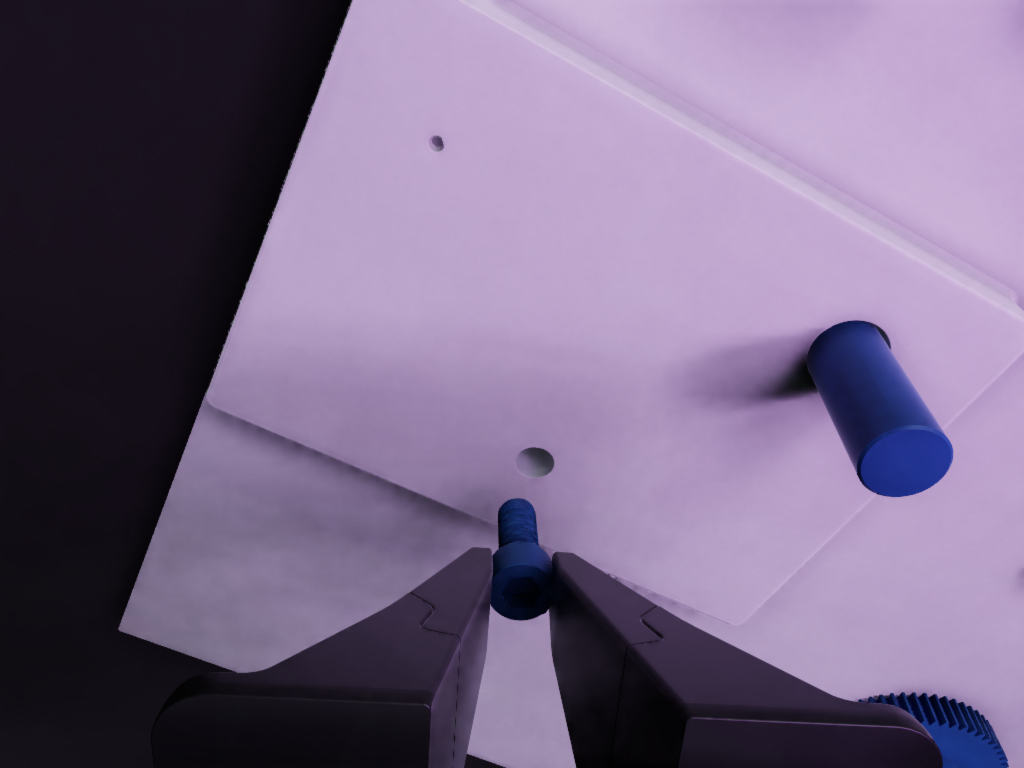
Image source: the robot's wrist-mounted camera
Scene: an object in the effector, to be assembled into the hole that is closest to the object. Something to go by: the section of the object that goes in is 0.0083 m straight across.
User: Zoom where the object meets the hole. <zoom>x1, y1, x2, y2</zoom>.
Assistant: <zoom>370, 420, 610, 660</zoom>
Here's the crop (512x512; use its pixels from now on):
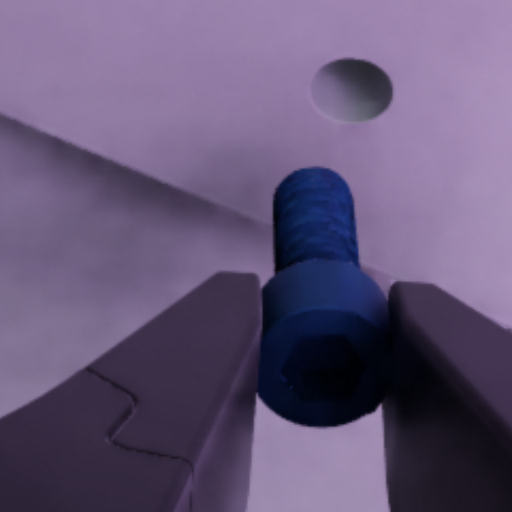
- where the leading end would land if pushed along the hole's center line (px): [321, 93]
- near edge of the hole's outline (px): [353, 59]
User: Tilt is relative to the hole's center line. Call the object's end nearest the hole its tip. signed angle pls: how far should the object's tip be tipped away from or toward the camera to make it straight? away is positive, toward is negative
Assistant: -11°
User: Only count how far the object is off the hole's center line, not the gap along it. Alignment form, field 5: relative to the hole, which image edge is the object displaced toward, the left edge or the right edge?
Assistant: Left edge
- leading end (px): [313, 201]
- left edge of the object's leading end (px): [272, 200]
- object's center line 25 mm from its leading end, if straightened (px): [298, 389]
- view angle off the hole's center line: 39°
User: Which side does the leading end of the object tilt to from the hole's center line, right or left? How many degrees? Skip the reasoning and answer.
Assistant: left, 5°
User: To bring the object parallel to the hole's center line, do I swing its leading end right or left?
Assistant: right
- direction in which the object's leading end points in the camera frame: [-0.04, -0.38, 0.92]
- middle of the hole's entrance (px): [351, 92]
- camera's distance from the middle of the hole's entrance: 19.4 cm
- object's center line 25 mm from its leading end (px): [324, 349]
